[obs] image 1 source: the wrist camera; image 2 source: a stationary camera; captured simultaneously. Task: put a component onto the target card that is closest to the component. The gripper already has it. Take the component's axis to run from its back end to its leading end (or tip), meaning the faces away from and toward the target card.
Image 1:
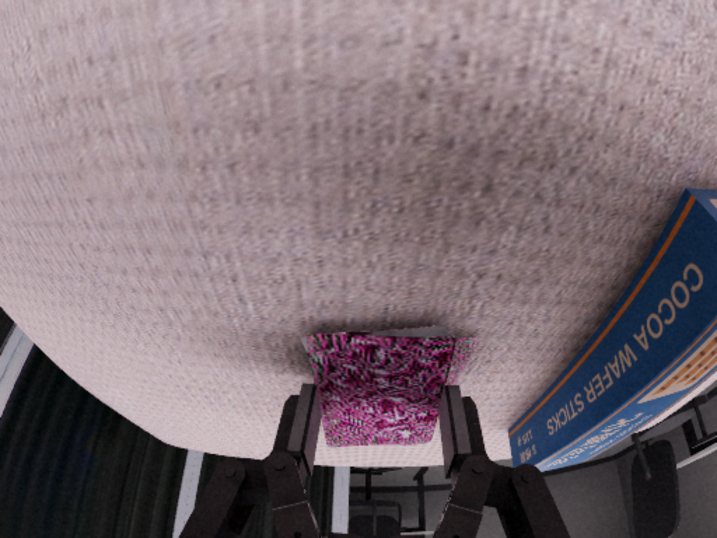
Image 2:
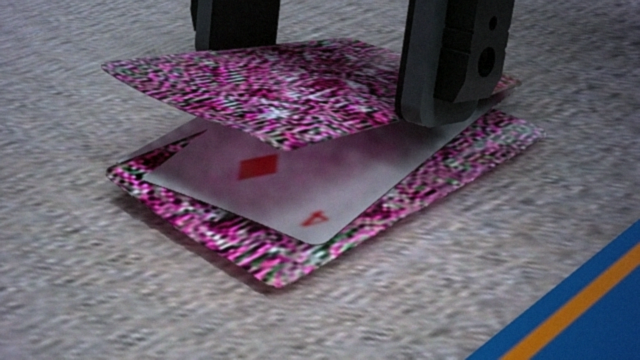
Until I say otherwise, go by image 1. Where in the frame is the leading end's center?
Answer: (381, 399)
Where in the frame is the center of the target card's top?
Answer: (382, 382)
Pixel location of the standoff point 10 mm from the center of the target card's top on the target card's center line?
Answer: (383, 402)
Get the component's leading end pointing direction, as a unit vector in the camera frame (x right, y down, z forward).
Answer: [0.02, -0.56, 0.83]
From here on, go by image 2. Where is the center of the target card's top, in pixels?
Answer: (327, 121)
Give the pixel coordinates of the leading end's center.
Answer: (324, 86)
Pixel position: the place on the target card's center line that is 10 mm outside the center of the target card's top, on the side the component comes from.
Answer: (326, 82)
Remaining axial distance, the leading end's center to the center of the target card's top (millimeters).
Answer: 8.8 mm
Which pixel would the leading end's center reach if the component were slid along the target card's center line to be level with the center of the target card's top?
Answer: (325, 120)
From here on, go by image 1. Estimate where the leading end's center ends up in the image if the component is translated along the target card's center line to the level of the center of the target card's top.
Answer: (381, 382)
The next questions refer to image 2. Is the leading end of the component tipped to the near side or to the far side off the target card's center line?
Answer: Near side
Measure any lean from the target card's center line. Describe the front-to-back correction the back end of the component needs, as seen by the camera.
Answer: Leaning toward the camera
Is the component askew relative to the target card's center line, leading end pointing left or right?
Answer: Left
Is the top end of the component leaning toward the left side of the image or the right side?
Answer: Right side
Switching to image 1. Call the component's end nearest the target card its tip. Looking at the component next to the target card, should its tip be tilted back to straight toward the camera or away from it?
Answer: Its tip should be tilted back toward the camera.
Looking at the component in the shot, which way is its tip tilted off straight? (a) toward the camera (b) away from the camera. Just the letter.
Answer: b
